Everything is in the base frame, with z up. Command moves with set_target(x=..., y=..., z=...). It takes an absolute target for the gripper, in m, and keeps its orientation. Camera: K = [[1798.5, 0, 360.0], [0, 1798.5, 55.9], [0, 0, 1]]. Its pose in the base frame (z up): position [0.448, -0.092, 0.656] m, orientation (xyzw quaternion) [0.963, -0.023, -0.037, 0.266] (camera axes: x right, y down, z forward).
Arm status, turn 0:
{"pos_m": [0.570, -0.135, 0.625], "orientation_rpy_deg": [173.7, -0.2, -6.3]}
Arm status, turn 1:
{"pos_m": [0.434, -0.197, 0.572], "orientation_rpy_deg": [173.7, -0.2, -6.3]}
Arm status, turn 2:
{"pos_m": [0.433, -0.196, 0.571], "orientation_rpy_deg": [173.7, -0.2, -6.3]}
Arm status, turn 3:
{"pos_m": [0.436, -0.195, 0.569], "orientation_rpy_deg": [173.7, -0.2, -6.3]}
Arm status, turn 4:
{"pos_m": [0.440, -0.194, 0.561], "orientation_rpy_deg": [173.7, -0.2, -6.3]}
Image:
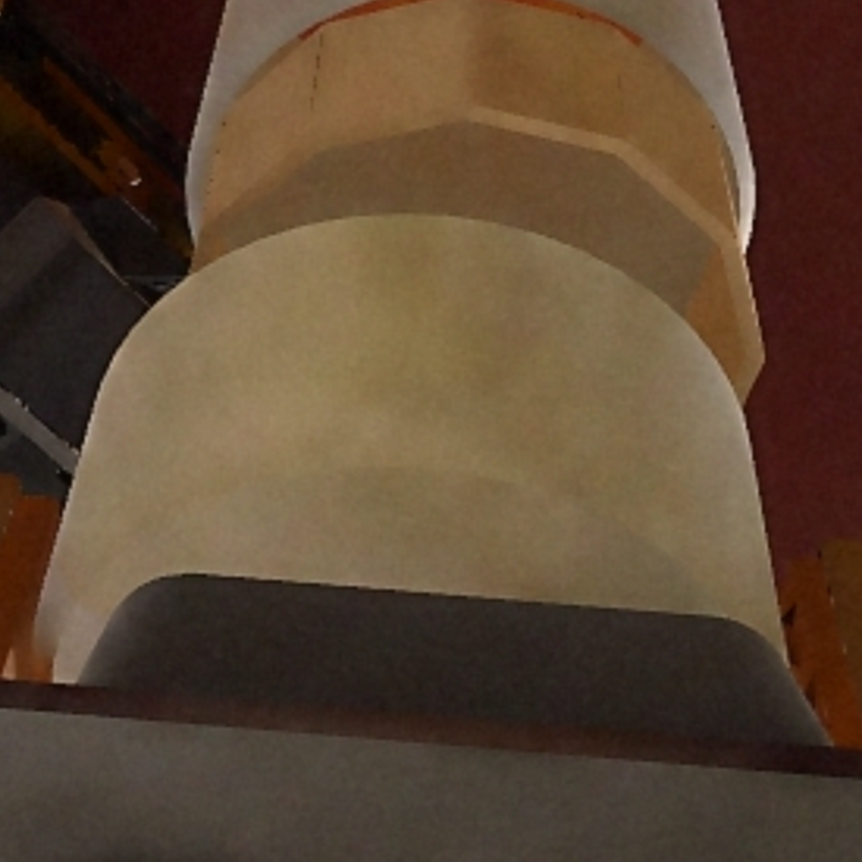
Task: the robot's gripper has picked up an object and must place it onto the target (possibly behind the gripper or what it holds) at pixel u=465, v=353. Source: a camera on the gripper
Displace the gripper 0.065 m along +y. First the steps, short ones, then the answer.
Now at [0.440, -0.194, 0.561]
Move by [0.000, 0.065, 0.000]
x: 0.440 + 0.000 = 0.440
y: -0.194 + 0.065 = -0.129
z: 0.561 + 0.000 = 0.561
Answer: set_target(x=0.440, y=-0.129, z=0.561)

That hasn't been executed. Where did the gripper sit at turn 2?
[0.433, -0.196, 0.571]
